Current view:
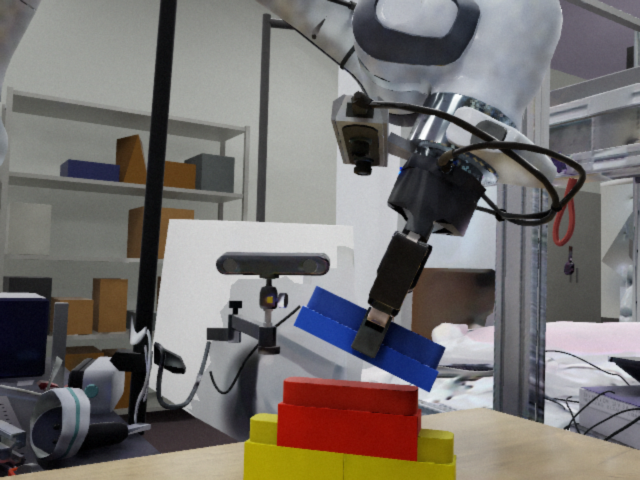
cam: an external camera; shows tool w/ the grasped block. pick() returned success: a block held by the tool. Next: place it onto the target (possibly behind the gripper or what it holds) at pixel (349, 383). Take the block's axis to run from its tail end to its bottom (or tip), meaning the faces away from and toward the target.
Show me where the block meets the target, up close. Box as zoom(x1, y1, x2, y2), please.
zoom(180, 150, 510, 480)
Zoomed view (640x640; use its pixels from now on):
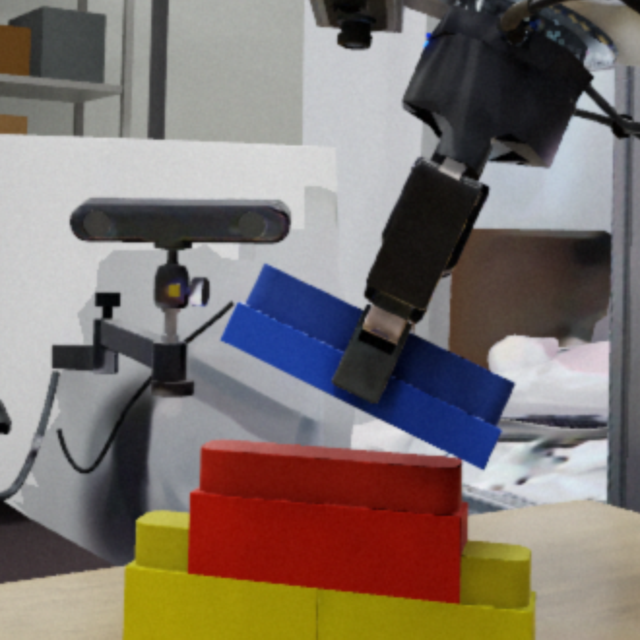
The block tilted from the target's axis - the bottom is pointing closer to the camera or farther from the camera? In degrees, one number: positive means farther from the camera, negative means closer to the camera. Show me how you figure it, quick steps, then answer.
If it were straight, the block would be seen about 82° from end-on
It's seen about 86° from end-on
Its tail end leans 86 - 82 = 4° farther from the camera, so its bottom points closer to the camera
=> -4
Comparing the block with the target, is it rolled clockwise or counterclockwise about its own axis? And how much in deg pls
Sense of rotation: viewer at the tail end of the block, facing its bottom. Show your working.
Across its bottom, its midline runs from (224, 339) to (481, 466)
Matched to the target, that would run from (228, 340) to (481, 468)
So it's rolled about 8° counterclockwise
=> 8° counterclockwise
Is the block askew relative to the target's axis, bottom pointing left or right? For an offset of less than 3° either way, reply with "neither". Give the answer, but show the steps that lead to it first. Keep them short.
Bottom at (350, 401)
10 mm back along its center line: (360, 381)
If it were straight, that would be at (351, 379)
The difference has a component of 9.1 px right
At about 2.23 px/mm, that's 9.1 / 2.23 = 4.1 mm
Its tail end leans asin(4.1 / 10) = 24° that way, so its bottom points left
=> left
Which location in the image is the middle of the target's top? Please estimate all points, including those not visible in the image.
(329, 452)
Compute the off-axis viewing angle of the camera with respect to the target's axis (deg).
79
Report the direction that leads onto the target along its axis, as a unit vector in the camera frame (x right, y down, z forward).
[-0.02, 1.00, -0.05]
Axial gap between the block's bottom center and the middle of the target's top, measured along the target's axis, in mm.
27.7 mm
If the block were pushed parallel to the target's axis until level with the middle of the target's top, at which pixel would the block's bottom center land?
(349, 464)
